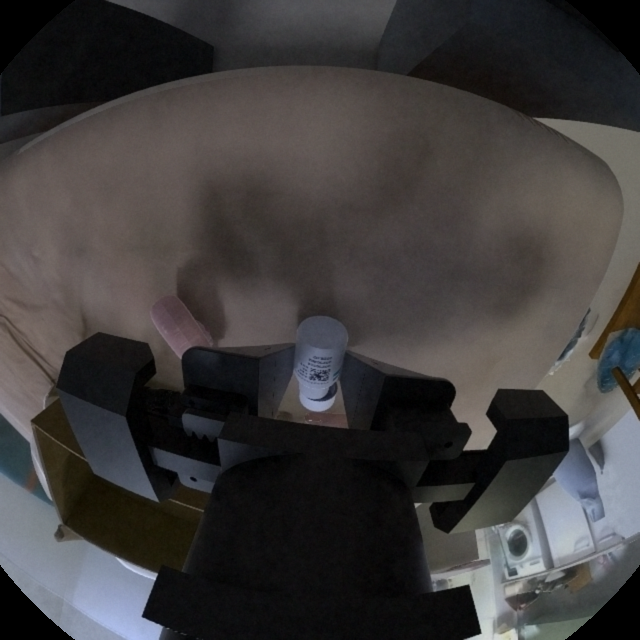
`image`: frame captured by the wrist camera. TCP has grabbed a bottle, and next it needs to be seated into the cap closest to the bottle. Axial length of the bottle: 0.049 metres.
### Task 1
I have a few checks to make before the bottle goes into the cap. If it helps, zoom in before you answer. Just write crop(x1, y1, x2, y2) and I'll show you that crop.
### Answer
crop(240, 290, 370, 420)
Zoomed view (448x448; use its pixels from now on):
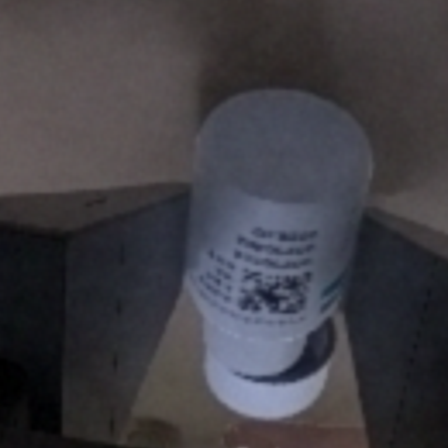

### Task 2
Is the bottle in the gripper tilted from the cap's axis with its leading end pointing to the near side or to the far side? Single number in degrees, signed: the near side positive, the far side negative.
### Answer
-1

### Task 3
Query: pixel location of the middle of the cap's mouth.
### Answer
[271, 331]

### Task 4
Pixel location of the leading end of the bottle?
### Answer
[254, 334]

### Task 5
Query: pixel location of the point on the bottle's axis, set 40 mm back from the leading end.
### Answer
[280, 180]

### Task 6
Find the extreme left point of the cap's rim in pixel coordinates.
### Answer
[215, 322]

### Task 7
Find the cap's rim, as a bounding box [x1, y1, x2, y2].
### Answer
[214, 288, 327, 376]

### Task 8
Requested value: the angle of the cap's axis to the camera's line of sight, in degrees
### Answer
39 degrees

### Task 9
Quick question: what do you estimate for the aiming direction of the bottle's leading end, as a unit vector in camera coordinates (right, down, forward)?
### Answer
[-0.12, 0.77, 0.63]

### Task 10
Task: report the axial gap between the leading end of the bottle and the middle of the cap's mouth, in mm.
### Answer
1.0 mm

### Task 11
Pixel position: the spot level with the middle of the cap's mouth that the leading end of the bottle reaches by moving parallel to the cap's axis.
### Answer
[253, 337]

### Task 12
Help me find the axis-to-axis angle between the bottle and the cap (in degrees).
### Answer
2 degrees
